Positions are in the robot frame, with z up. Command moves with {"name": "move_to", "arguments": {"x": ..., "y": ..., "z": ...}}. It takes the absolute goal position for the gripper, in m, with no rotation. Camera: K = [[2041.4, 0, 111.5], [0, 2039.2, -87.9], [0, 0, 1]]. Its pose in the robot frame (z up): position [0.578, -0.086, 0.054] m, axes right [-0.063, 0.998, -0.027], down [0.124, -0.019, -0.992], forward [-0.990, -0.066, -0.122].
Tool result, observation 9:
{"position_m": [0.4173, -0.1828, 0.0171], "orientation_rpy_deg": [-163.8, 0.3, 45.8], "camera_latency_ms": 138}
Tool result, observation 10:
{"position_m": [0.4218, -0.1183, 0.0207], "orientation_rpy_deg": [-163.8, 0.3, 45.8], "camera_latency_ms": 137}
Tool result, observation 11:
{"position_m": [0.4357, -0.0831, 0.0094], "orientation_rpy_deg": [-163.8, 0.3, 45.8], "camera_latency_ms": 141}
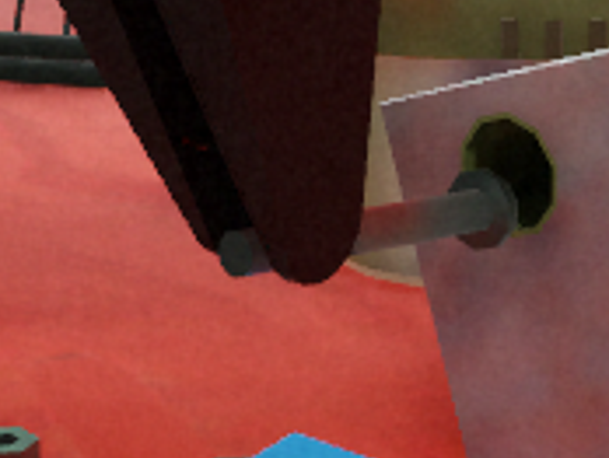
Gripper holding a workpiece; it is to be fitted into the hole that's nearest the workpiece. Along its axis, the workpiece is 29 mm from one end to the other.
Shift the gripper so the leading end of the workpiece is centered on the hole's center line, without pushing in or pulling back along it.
{"name": "move_to", "arguments": {"x": 0.4355, "y": -0.0833, "z": 0.0116}}
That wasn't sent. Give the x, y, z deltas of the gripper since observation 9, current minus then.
[0.0184, 0.0997, -0.0077]
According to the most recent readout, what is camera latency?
141 ms
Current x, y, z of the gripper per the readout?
[0.4357, -0.0831, 0.0094]
